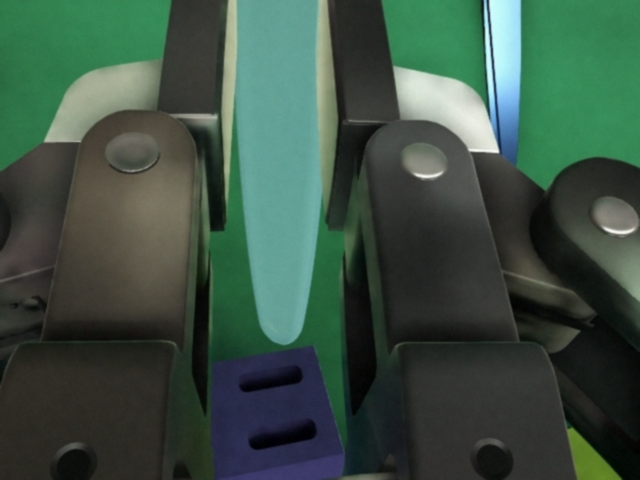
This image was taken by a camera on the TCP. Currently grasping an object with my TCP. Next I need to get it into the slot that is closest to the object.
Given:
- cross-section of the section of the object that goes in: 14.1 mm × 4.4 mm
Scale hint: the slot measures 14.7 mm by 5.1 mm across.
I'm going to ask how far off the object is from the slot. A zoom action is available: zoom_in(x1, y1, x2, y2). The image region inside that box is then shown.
zoom_in(120, 70, 490, 440)
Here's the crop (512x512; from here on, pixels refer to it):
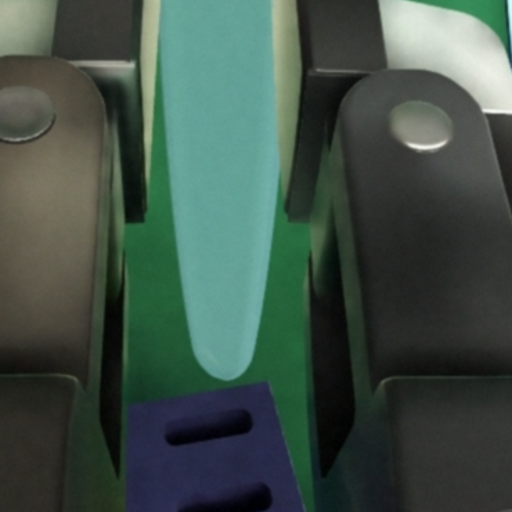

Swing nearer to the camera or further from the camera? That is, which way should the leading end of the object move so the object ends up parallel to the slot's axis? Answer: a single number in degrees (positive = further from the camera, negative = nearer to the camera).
11

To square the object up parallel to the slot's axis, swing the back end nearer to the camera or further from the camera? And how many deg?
nearer, 11°

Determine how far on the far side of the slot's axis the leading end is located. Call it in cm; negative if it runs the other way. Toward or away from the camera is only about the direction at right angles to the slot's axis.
0.02

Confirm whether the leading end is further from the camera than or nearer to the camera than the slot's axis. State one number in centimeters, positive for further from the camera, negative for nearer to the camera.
0.02

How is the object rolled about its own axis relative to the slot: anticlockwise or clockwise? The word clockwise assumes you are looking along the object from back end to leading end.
clockwise

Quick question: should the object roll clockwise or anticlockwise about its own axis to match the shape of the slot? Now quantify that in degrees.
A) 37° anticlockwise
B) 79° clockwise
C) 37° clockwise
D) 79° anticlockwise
A

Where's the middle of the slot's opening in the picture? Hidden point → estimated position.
[208, 426]

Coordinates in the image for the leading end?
[222, 375]

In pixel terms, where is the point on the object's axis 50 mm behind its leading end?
[224, 73]

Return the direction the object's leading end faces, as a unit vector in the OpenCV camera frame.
[-0.04, 0.84, 0.55]

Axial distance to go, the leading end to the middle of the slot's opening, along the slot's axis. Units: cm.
1.35 cm

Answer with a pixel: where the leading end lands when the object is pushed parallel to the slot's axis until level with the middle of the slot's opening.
[222, 425]
